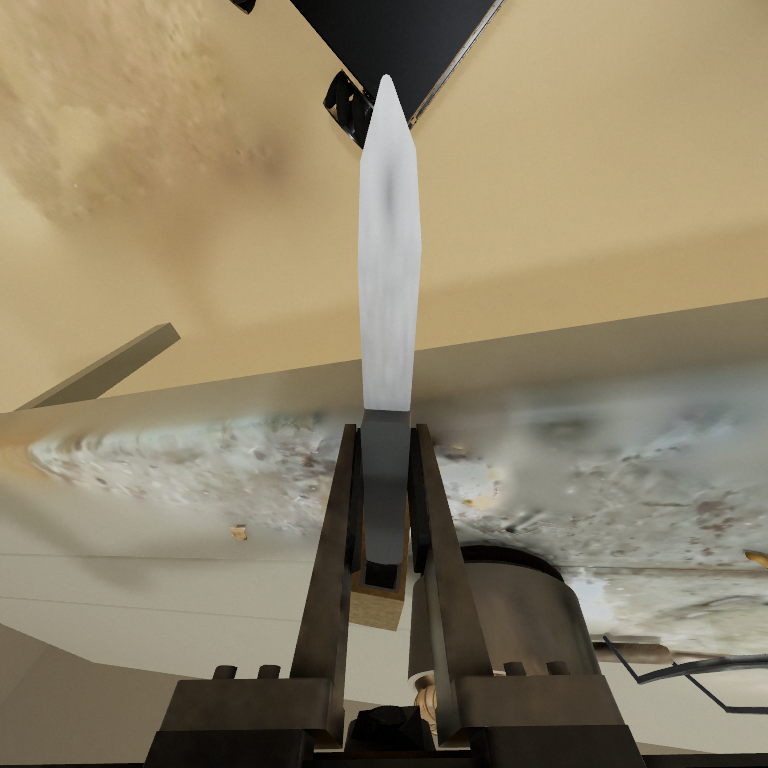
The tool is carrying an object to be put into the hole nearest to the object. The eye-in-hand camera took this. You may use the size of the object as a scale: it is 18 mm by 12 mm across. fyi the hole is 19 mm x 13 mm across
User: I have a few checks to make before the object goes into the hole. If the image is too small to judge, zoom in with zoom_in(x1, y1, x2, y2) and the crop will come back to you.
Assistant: zoom_in(290, 460, 480, 650)
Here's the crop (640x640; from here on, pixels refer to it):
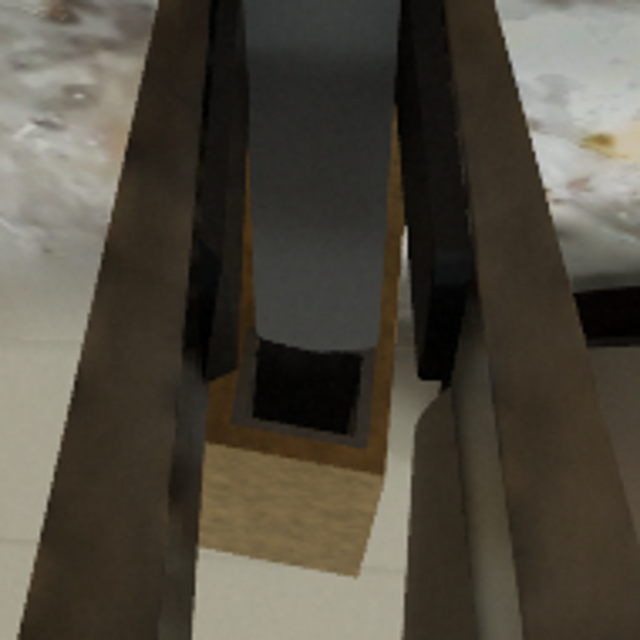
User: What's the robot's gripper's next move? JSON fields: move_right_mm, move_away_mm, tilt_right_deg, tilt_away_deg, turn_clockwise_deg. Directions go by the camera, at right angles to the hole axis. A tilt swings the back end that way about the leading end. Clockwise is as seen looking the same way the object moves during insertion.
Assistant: {"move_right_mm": -0.7, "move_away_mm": 2.9, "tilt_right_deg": 4, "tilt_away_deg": 1, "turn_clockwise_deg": 3}
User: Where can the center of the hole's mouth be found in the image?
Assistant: (305, 385)
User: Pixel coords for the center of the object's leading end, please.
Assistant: (320, 310)
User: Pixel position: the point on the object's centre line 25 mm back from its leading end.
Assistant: (321, 224)
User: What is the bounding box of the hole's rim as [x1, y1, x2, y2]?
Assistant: [244, 337, 362, 436]
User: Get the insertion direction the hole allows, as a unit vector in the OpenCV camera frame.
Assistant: [-0.07, 0.80, 0.60]
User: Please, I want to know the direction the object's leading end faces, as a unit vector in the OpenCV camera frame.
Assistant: [0.00, 0.80, 0.60]
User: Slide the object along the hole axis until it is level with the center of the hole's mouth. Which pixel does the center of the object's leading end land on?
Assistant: (306, 404)
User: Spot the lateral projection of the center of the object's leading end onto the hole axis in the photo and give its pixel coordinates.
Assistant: (318, 290)
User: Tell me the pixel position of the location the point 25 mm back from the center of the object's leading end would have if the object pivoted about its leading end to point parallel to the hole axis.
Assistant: (332, 224)
